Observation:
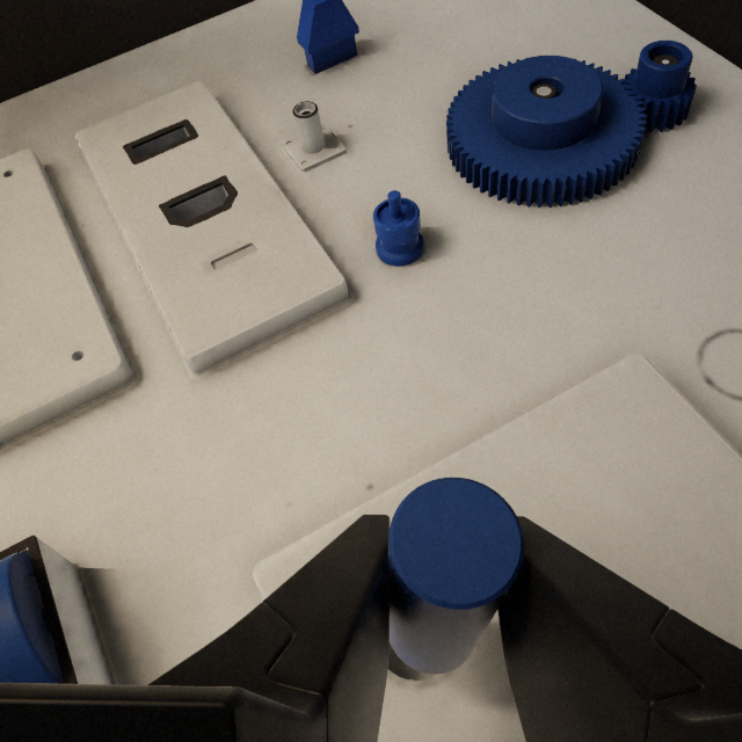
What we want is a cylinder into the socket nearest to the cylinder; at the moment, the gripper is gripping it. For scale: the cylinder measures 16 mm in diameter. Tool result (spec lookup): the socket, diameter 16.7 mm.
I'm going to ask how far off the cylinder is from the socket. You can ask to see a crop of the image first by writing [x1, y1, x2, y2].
[260, 370, 620, 730]
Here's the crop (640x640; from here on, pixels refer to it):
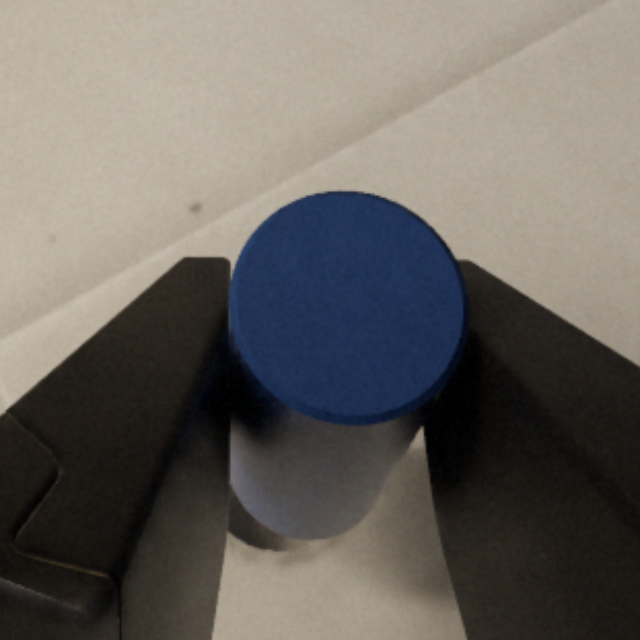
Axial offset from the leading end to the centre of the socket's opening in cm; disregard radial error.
Hard to tell when looking along the axis: about 1.3 to 3 cm. A look from the side would settle it.
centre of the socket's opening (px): (278, 471)
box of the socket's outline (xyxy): [205, 397, 351, 549]
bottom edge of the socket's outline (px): (280, 550)
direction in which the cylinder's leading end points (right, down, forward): [0.01, 0.51, 0.86]
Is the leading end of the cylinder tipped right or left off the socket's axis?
left
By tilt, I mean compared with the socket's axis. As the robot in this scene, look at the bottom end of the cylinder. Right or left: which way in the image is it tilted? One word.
left
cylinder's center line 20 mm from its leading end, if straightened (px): (296, 394)
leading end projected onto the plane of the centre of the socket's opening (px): (313, 499)
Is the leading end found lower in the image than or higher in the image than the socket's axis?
lower
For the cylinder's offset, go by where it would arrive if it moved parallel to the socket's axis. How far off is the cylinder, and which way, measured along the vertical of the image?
3 mm toward the bottom
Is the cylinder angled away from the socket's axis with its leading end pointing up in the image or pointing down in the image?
up
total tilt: 6.4 degrees
